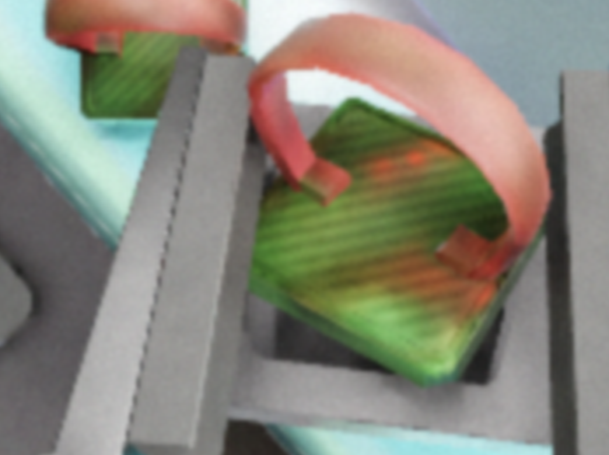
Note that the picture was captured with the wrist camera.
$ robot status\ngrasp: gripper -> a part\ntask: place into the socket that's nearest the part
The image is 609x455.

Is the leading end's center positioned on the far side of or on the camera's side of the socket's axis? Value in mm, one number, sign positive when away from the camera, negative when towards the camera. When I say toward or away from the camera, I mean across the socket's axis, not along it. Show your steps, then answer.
Leading end at (392, 248), socket at (386, 258)
Gap along the axis ≈ 7.5 mm
Pushed straight in, it lands at (393, 259)
Its miss has a component of 1.4 px towards the camera
Scale that way ≈ 5.08 px/mm
Offset = 1.4 / 5.08 = 0.3 mm
Answer: -0.3

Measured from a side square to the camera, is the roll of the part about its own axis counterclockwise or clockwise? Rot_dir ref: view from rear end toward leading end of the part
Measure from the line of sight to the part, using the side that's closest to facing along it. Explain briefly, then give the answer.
Across its leading end, its midline runs from (289, 196) to (503, 304)
Square to the camera, that would run from (267, 249) to (516, 247)
So it's rolled about 31° clockwise
Answer: Clockwise

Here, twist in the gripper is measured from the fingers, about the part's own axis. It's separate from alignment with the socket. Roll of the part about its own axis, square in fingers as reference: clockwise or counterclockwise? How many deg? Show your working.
Across its leading end, its midline runs from (289, 196) to (503, 304)
Square in the fingers, that would run from (268, 242) to (517, 254)
So it's rolled about 28° clockwise
Answer: Clockwise, 28 deg

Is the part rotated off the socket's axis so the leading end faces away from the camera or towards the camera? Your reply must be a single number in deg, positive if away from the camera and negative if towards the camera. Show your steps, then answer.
Leading end at (392, 248)
30 mm back along its center line: (391, 141)
If it were straight, that would be at (387, 191)
The difference has a component of 52.7 px away from the camera
At about 6.3 px/mm, that's 52.7 / 6.3 = 8.4 mm
Its rear end leans asin(8.4 / 30) = 16° that way, so its leading end points towards the camera
Answer: -16

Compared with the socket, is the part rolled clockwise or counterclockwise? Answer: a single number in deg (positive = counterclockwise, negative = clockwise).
-24
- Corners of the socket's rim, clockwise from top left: (271, 139), (530, 167), (512, 389), (233, 355)
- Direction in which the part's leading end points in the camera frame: [0.01, 0.54, 0.84]
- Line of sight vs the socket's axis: 15 deg
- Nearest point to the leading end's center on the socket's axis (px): (385, 247)
